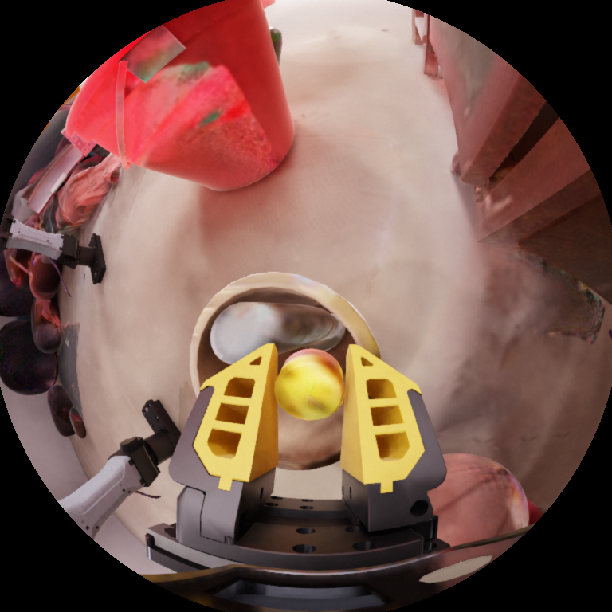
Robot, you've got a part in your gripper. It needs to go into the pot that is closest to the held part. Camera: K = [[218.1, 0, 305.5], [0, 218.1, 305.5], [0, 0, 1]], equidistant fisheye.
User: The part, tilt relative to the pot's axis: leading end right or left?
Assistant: left
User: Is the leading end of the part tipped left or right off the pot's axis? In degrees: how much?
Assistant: left, 9.6°
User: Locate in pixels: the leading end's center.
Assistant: x=311, y=377
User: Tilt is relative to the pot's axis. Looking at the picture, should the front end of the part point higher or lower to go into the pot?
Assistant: lower
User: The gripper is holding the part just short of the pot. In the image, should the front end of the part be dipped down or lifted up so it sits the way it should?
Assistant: down
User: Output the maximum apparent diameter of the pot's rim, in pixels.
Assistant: 186 px
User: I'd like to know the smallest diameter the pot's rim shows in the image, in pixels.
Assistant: 160 px
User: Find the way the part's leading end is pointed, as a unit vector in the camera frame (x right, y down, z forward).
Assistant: [0.11, -0.15, 0.98]
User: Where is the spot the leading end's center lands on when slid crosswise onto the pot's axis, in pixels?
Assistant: x=263, y=389
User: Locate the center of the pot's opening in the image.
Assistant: x=268, y=385
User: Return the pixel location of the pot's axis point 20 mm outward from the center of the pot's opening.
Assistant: x=250, y=398
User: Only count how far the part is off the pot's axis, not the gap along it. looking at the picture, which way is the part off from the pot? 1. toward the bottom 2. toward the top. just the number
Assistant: 2
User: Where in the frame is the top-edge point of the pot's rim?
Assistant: x=266, y=286
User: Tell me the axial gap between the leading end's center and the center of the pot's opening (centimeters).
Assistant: 0.60 cm
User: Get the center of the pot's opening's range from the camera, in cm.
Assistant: 12.8 cm
